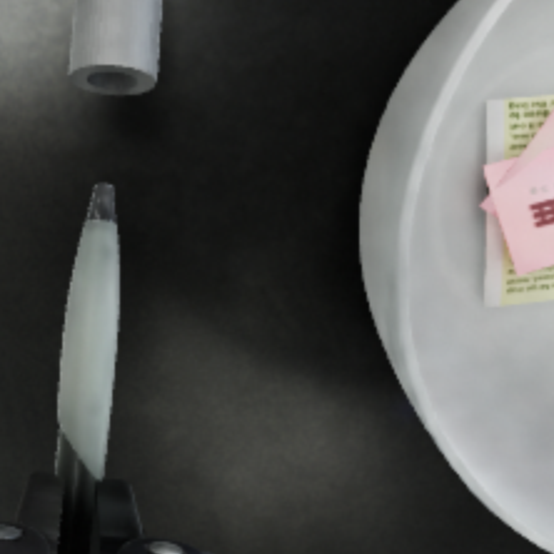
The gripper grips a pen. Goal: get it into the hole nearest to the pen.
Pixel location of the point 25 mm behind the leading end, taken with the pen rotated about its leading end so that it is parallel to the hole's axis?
(95, 304)
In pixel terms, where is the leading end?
(104, 185)
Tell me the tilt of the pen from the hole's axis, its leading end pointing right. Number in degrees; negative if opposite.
1
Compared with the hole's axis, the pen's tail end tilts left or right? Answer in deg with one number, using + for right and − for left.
-1
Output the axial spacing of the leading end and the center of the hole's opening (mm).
21.1
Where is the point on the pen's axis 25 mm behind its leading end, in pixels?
(93, 303)
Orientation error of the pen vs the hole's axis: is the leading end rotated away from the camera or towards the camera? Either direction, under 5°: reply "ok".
Away
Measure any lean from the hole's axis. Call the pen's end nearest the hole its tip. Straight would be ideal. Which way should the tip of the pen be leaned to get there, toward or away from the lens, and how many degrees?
Toward the lens, 6°
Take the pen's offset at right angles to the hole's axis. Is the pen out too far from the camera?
Yes
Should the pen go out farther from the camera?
No
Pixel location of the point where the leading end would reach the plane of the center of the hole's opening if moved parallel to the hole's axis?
(111, 90)
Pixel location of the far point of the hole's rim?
(111, 89)
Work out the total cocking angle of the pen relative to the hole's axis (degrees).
6
